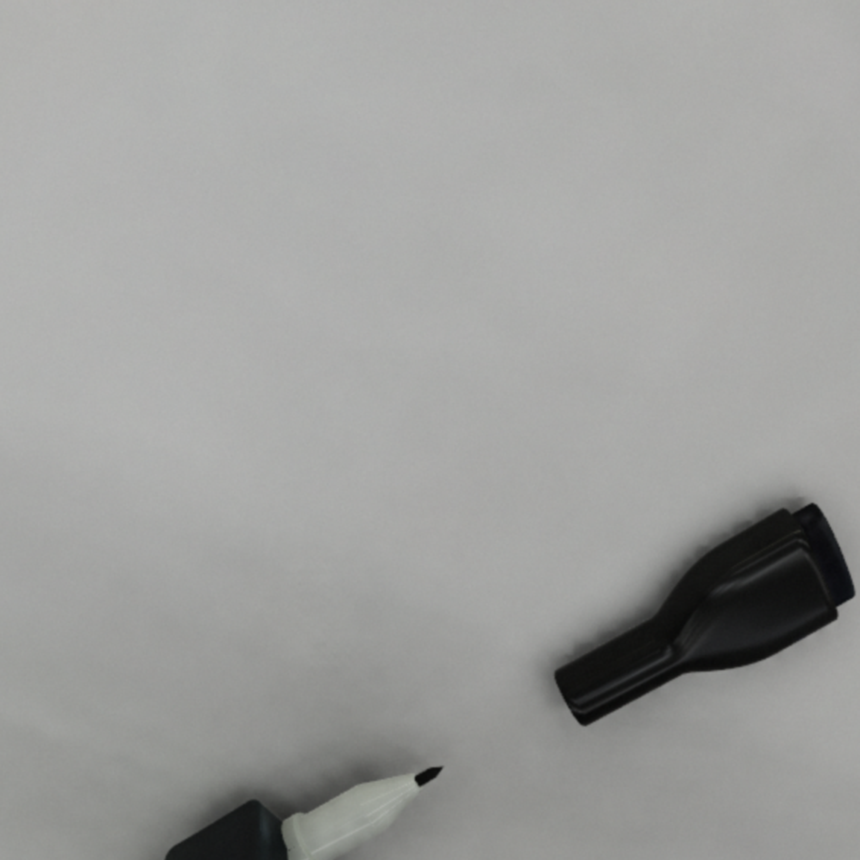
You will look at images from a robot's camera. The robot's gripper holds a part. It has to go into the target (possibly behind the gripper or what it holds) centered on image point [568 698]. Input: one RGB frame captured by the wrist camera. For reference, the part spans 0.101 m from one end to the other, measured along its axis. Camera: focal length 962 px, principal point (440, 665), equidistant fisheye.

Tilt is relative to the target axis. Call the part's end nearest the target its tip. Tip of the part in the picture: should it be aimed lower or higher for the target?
lower

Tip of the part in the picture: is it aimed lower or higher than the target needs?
higher

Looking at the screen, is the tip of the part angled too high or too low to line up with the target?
Too high

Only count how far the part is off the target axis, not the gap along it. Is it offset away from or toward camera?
Toward
